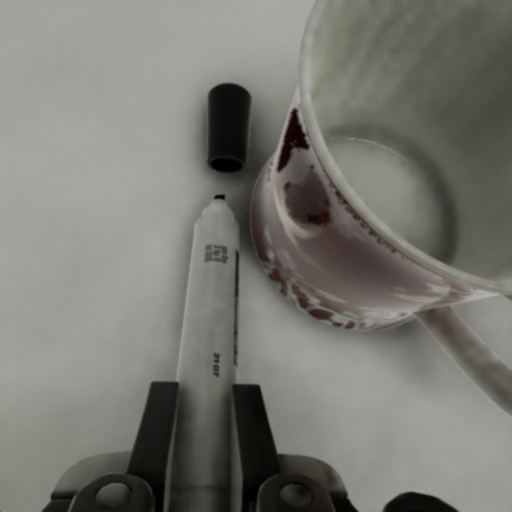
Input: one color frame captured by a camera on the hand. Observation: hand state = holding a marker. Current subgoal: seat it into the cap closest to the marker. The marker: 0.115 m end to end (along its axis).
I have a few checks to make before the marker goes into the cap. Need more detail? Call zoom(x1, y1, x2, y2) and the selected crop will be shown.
zoom(160, 120, 320, 280)
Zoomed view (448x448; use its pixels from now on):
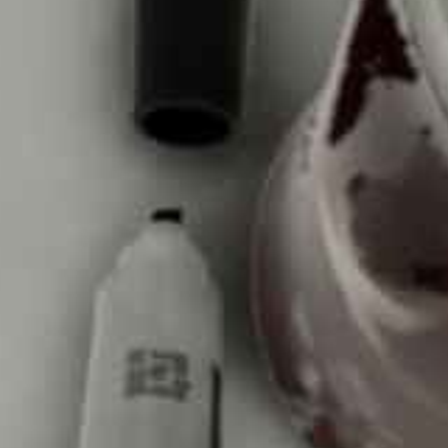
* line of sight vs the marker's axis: 39°
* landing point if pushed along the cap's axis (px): (175, 125)
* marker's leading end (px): (169, 212)
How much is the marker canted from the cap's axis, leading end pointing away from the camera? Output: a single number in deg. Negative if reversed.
29
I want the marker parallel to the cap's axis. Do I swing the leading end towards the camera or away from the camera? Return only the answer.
towards
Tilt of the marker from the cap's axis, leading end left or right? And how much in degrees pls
0°
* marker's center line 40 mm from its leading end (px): (157, 421)
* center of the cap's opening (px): (186, 125)
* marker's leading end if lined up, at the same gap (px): (181, 212)
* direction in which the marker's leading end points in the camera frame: [-0.02, -0.73, 0.68]
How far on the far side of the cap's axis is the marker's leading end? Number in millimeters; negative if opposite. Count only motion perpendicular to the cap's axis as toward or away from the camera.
0.2
